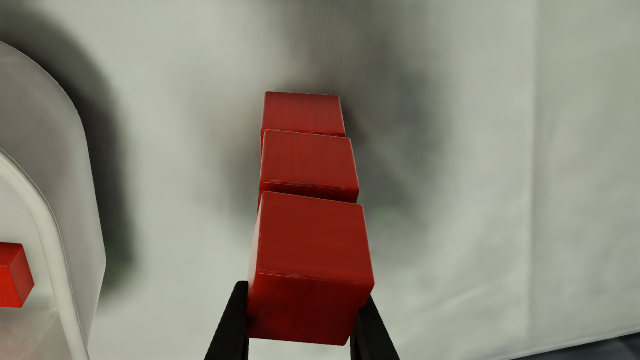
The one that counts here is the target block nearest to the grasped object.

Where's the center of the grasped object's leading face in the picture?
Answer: [303, 231]
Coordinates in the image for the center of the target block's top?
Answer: [304, 222]
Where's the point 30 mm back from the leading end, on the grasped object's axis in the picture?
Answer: [304, 310]
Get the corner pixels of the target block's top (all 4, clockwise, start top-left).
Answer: [259, 179], [361, 188], [343, 259], [252, 252]
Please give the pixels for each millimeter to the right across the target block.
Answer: 3.0
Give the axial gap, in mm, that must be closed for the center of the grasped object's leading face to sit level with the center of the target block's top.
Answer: 2.6 mm
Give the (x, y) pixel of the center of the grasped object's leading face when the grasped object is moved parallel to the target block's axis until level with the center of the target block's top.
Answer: [303, 225]
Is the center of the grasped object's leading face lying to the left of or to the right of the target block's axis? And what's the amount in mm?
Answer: Left, 0.3 mm
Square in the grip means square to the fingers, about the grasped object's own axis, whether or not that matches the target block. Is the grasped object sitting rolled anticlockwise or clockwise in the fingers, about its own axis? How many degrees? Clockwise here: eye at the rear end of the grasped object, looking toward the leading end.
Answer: Clockwise, 10°
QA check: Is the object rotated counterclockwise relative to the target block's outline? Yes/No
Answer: No
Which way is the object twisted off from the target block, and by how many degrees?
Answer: Clockwise, 4°
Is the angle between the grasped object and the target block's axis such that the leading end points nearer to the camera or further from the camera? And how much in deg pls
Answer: Nearer, 4°
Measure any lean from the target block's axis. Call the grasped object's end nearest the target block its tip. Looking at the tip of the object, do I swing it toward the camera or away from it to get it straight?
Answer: Away
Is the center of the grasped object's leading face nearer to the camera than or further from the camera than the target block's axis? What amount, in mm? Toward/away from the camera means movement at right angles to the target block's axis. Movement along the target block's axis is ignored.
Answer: Further, 1.6 mm
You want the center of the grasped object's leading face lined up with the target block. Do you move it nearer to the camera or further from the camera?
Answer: Nearer
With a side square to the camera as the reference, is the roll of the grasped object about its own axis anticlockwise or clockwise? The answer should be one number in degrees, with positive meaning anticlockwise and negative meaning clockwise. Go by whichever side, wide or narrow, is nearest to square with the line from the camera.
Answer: -12
